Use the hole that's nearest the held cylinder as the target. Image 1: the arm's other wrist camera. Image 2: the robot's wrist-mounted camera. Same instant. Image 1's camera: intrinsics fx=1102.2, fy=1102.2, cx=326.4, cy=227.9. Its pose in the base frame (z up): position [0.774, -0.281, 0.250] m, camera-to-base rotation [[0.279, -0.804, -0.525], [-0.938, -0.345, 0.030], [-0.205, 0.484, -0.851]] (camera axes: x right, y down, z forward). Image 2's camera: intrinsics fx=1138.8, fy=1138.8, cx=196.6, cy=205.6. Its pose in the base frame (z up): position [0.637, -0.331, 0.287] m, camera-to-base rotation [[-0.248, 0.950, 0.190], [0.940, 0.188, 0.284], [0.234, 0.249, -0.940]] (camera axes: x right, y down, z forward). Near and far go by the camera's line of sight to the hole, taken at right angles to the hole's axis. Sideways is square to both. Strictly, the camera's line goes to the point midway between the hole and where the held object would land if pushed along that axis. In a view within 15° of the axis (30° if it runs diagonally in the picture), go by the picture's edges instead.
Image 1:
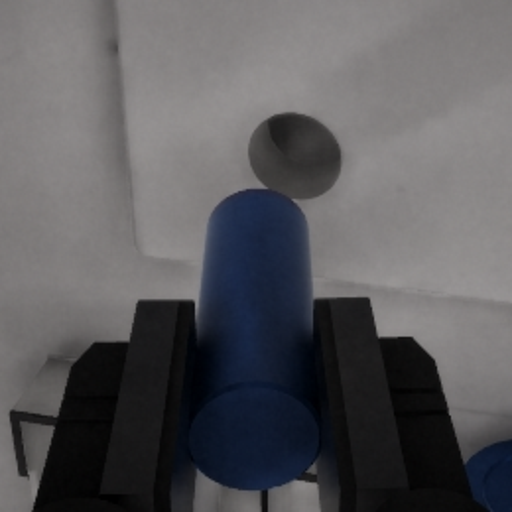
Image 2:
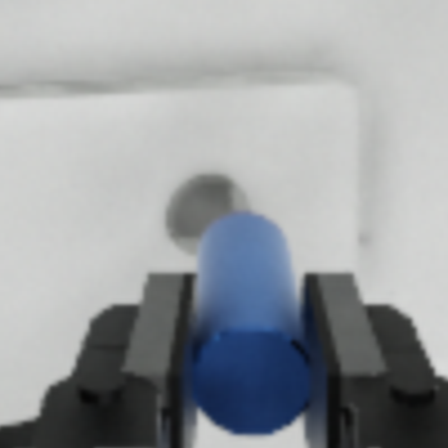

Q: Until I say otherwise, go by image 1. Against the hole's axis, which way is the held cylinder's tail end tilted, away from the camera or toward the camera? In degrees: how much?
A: 8° toward
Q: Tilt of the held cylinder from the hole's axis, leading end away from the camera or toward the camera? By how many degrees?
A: 8° away
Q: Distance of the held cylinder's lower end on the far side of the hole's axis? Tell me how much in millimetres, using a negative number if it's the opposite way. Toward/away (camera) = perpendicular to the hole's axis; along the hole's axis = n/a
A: 0.0
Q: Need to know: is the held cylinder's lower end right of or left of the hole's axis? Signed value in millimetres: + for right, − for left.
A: 0.4
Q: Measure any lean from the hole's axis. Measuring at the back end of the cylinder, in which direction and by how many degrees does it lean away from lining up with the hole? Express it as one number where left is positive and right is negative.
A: -13°
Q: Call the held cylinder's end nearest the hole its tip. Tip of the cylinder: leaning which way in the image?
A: Left
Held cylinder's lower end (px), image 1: [257, 232]
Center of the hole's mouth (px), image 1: [294, 157]
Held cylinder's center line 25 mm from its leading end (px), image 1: [258, 319]
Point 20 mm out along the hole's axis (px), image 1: [266, 210]
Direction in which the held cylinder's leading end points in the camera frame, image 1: [-0.06, -0.47, 0.88]
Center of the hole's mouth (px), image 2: [208, 216]
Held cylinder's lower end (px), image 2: [243, 255]
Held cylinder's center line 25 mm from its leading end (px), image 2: [245, 309]
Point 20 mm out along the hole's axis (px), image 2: [235, 245]
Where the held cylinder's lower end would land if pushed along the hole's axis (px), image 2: [206, 215]
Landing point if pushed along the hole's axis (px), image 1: [296, 158]
